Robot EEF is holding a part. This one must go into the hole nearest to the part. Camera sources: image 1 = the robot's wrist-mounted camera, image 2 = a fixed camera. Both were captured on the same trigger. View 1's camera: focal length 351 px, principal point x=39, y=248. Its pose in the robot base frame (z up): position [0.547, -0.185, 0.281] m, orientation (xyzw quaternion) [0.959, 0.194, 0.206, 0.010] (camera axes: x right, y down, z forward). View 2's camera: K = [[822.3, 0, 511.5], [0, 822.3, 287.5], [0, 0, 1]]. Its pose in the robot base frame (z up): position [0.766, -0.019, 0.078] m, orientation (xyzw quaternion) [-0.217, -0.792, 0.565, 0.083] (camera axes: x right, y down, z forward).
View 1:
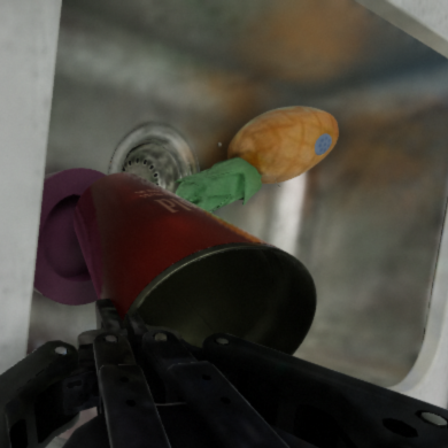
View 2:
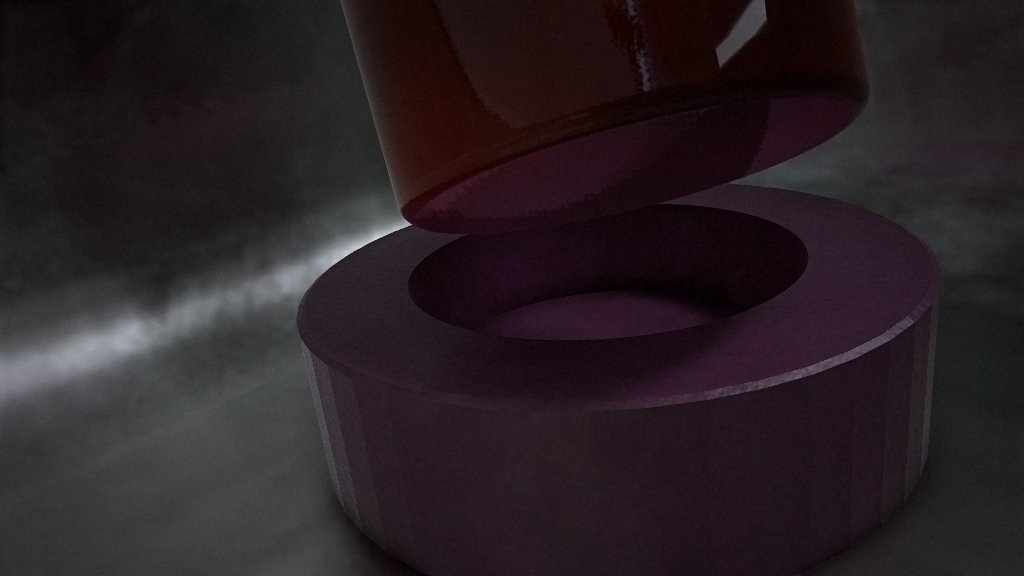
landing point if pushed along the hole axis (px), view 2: x=637, y=307
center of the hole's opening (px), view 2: x=601, y=257
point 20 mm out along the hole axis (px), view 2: x=593, y=153
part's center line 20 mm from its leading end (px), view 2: x=599, y=52
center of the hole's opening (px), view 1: x=82, y=238
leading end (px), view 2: x=629, y=178
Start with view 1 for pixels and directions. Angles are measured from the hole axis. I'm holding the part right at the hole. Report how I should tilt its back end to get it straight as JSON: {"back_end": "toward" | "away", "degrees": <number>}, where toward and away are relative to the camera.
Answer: {"back_end": "away", "degrees": 14}
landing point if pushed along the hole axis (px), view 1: x=101, y=214
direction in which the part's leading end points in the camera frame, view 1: [-0.12, -0.45, 0.88]
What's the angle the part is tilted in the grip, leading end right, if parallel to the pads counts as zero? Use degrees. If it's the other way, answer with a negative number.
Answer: -7
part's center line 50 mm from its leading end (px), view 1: x=139, y=243
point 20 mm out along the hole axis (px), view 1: x=95, y=239
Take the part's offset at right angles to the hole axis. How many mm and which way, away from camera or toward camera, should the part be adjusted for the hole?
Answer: 16.4 mm toward the camera.
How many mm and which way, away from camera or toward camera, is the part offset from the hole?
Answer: 16.4 mm away from the camera.
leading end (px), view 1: x=116, y=215
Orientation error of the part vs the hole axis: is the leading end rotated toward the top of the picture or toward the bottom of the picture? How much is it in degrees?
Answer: up, 22°
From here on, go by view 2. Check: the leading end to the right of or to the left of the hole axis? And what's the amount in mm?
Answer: right, 5.5 mm
